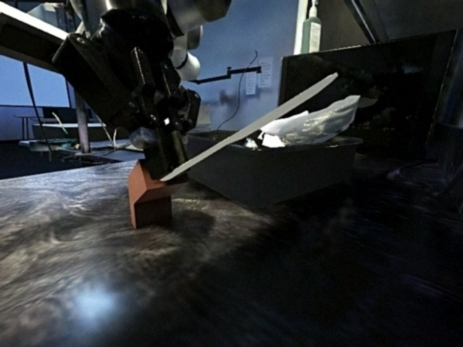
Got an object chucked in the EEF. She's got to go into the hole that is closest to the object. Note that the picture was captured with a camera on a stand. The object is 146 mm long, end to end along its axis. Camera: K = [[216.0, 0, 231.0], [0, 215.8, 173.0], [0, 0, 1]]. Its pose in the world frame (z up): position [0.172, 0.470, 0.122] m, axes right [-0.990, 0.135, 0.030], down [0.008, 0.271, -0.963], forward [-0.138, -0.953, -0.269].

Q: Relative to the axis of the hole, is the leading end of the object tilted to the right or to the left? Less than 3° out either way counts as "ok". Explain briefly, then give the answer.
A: Leading end at (162, 180)
50 mm back along its center line: (206, 154)
If it were straight, that would be at (184, 157)
The difference has a component of 23.9 px to the right
At about 1.35 px/mm, that's 23.9 / 1.35 = 17.7 mm
Its back end leans asin(17.7 / 50) = 21° that way, so its leading end points to the left
=> Left

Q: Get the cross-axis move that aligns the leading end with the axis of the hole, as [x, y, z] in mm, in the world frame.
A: [-0.4, -0.1, -0.2]

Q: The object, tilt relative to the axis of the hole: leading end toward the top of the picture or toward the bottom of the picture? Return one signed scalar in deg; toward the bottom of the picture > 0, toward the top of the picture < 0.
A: +11

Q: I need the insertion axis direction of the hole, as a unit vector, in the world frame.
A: [0.44, -0.72, -0.54]
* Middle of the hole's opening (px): (160, 182)
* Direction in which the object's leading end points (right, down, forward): [-0.80, 0.40, 0.45]
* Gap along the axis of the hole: 5.8 mm
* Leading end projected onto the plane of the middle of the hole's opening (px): (160, 182)
